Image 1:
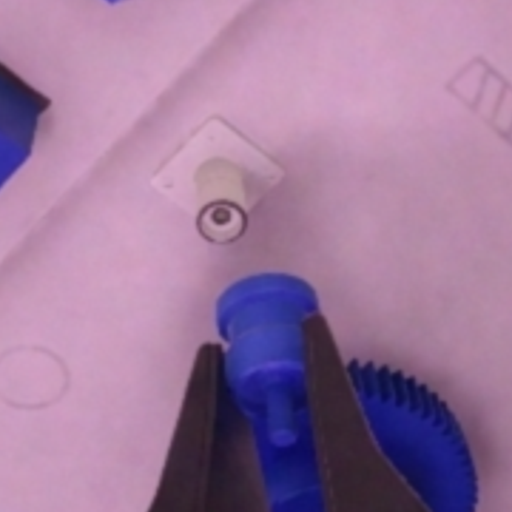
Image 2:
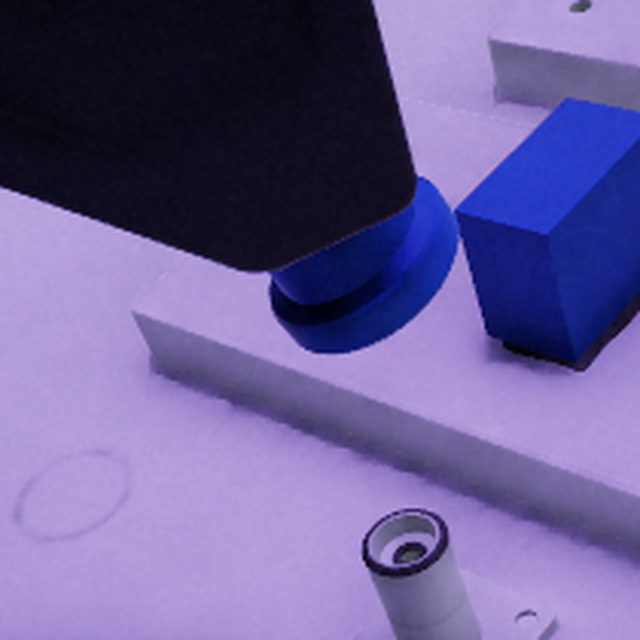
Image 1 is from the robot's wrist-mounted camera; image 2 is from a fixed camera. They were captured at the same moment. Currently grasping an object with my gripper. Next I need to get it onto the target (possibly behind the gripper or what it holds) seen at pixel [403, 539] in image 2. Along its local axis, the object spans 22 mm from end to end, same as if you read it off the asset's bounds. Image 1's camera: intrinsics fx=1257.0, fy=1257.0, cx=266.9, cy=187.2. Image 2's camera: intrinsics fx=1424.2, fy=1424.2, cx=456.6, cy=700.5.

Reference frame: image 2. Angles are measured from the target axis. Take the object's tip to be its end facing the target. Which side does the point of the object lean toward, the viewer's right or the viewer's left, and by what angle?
The viewer's right, 17°

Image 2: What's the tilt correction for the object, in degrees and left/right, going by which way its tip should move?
17° left

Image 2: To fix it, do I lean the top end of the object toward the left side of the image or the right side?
Right side

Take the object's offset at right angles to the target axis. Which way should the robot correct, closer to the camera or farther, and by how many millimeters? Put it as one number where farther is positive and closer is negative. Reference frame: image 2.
+6 mm

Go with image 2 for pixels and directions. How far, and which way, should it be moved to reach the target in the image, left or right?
5 mm left
